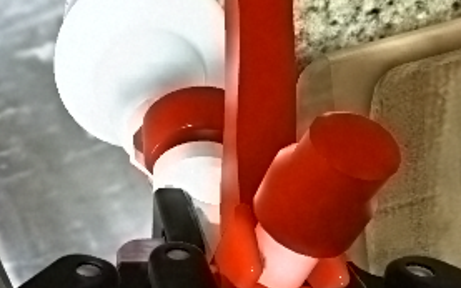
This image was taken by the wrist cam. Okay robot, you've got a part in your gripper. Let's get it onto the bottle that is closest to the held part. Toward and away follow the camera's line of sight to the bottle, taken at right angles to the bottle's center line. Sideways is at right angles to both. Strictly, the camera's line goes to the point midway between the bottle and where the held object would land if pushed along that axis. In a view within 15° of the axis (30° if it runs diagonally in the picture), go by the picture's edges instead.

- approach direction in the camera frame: [0.00, -0.46, 0.89]
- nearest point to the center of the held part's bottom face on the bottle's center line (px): [171, 161]
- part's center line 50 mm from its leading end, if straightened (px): [228, 205]
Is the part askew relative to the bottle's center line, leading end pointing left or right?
right
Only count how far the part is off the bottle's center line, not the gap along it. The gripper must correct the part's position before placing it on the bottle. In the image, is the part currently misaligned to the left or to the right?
To the right
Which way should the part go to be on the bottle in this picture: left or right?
left
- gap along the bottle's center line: 12.6 mm
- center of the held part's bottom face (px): [195, 124]
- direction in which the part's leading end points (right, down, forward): [0.02, -0.79, 0.61]
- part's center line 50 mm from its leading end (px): [212, 266]
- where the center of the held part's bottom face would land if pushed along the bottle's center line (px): [189, 109]
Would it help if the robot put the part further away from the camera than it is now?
Yes
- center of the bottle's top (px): [167, 144]
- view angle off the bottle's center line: 26°
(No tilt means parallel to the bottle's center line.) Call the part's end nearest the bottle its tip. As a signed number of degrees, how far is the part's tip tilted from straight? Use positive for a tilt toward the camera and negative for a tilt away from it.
+23°
